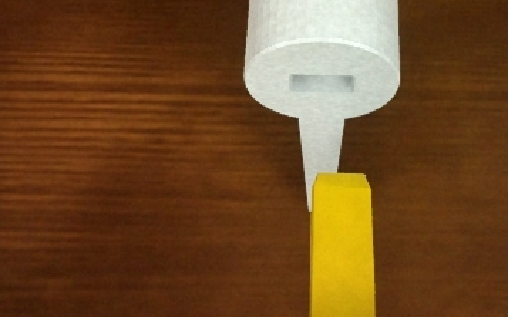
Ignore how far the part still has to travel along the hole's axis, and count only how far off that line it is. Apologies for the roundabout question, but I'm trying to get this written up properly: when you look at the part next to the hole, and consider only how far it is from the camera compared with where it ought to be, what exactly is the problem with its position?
It's too close to the camera

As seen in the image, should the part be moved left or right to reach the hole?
Left

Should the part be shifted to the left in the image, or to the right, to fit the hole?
It should be shifted to the left.

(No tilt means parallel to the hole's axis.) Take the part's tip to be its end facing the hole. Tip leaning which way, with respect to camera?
Away from the camera.
